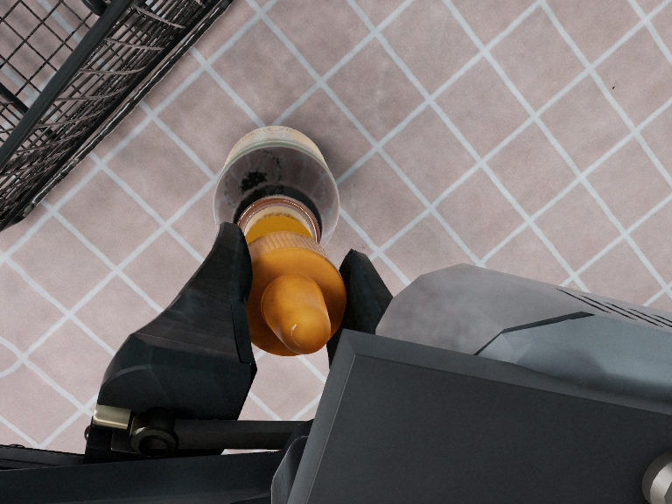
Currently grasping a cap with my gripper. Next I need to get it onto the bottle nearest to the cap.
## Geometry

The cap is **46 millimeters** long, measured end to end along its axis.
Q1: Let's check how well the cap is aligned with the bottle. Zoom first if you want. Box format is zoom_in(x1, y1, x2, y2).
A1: zoom_in(140, 110, 440, 410)
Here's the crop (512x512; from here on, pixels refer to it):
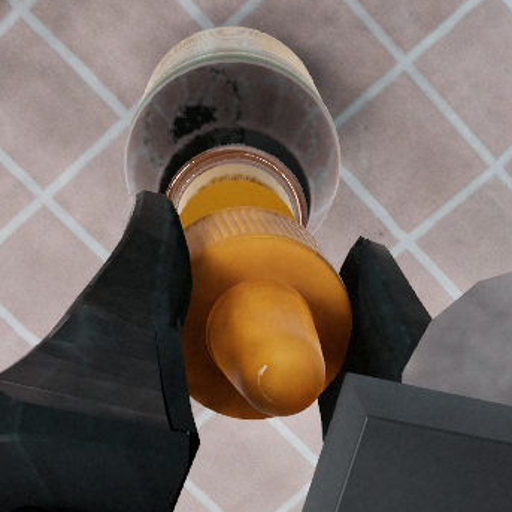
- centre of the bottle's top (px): [236, 241]
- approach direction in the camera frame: [-0.09, -0.28, 0.95]
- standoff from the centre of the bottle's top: 39.5 mm
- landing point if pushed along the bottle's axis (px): [239, 233]
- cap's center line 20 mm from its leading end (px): [258, 330]
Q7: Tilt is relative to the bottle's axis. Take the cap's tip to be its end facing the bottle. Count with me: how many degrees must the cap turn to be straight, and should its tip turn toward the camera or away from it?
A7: 4.4 degrees, toward the camera.
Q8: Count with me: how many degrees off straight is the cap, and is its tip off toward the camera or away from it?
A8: 4.4 degrees, away from the camera.
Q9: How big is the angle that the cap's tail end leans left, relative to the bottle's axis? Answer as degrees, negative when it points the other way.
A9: -6.5
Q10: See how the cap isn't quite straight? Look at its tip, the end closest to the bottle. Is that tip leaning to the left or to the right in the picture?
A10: Left
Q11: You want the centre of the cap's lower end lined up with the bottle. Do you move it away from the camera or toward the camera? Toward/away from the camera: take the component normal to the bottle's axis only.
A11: away
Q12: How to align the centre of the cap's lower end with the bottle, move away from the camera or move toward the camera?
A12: away
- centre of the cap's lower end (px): [242, 298]
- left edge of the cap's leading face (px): [147, 305]
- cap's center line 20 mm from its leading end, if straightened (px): [244, 341]
